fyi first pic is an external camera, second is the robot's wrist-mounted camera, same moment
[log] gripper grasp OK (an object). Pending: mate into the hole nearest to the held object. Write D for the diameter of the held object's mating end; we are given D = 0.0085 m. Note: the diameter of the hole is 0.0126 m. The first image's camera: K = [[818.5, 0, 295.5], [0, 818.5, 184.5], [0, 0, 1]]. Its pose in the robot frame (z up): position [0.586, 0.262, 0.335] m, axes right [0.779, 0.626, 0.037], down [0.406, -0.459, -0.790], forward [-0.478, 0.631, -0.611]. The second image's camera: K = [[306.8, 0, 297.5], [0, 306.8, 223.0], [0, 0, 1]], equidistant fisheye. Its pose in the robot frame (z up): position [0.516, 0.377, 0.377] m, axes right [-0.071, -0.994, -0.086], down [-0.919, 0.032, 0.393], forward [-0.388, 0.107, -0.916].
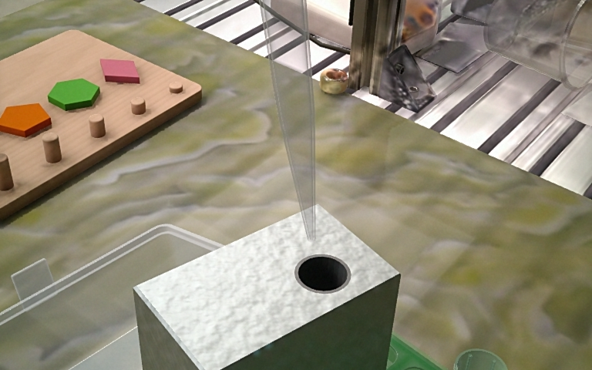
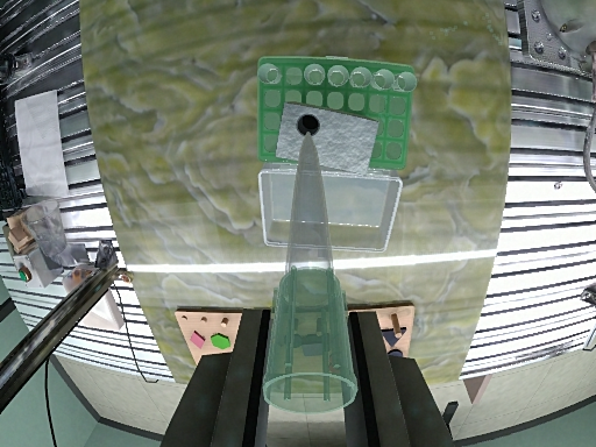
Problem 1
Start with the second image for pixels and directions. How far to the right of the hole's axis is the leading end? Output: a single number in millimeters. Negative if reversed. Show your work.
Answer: Leading end at (308, 133), hole at (308, 125)
Gap along the axis ≈ 9.6 mm
Pushed straight in, it lands at (309, 131)
Its miss has a component of 1.1 px right
Scale that way ≈ 1.65 px/mm
Offset = 1.1 / 1.65 = 0.7 mm
Answer: 0.7
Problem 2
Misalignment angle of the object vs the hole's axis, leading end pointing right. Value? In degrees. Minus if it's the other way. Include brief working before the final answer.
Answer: Leading end at (308, 133)
50 mm back along its center line: (308, 162)
If it were straight, that would be at (301, 146)
The difference has a component of 6.8 px right
At about 2.37 px/mm, that's 6.8 / 2.37 = 2.9 mm
Its tail end leans asin(2.9 / 50) = 3° that way, so its leading end points left
Answer: -3
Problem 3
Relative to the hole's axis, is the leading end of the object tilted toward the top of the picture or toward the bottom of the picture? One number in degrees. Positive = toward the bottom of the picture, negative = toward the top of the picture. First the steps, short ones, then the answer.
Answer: Leading end at (308, 133)
50 mm back along its center line: (308, 162)
If it were straight, that would be at (301, 146)
The difference has a component of 16.2 px toward the bottom of the picture
At about 2.32 px/mm, that's 16.2 / 2.32 = 7.0 mm
Its tail end leans asin(7.0 / 50) = 8° that way, so its leading end points toward the top of the picture
Answer: -8
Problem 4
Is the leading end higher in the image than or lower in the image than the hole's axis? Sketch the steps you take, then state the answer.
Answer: Leading end at (308, 133), hole at (308, 125)
Gap along the axis ≈ 9.6 mm
Pushed straight in, it lands at (309, 131)
Its miss has a component of 6.3 px toward the bottom of the picture
Scale that way ≈ 1.62 px/mm
Offset = 6.3 / 1.62 = 3.9 mm
Answer: Lower
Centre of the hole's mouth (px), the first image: (322, 273)
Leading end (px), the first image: (311, 239)
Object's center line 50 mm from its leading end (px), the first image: (289, 58)
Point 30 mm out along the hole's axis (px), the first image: (330, 180)
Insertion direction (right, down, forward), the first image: [-0.04, 0.79, 0.61]
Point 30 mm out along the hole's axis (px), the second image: (304, 130)
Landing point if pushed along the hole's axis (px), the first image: (309, 267)
